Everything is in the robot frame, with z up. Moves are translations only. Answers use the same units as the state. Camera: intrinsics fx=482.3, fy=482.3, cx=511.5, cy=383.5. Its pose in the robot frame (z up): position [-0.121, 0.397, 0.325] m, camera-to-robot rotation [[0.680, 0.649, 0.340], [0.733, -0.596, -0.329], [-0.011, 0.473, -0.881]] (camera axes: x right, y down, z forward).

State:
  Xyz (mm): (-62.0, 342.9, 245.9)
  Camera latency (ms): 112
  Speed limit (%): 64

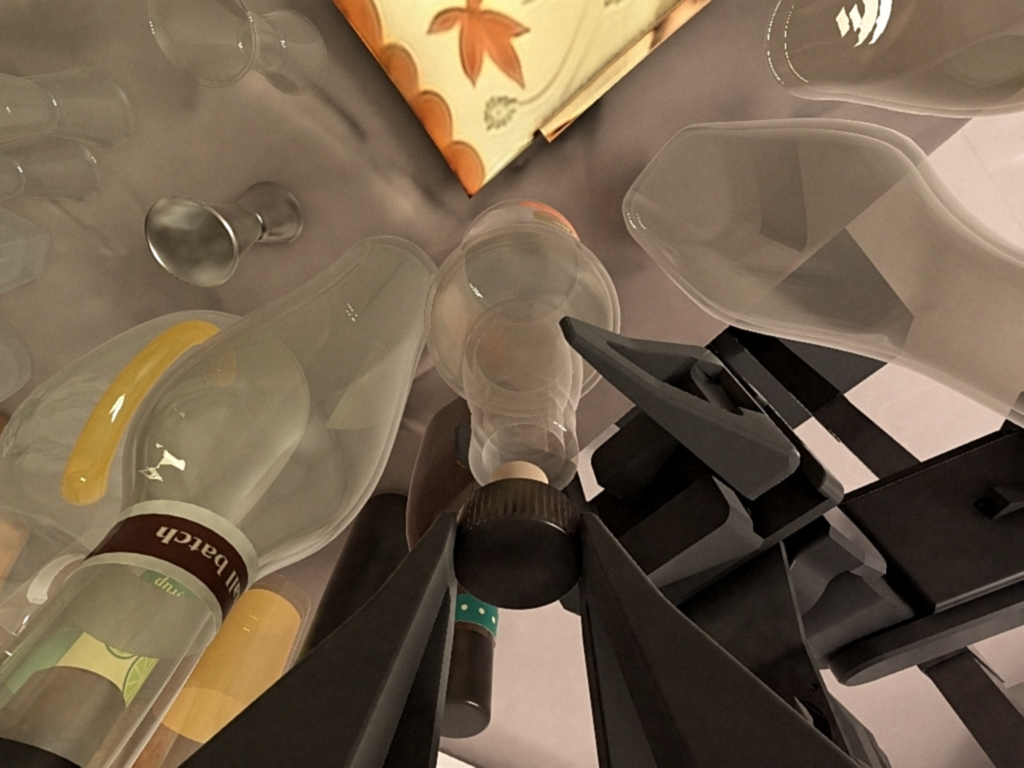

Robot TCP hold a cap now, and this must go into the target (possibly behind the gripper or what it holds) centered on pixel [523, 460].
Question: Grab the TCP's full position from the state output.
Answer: (-62.0, 342.9, 245.9)
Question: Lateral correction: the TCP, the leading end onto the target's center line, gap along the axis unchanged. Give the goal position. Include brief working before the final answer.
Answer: Now at (-62.0, 342.9, 245.9)
Move by (-0.3, 2.4, 0.0)
x: -62.0 - 0.3 = -62.3
y: 342.9 + 2.4 = 345.3
z: 245.9 + 0.0 = 245.9
Answer: (-62.3, 345.3, 245.9)
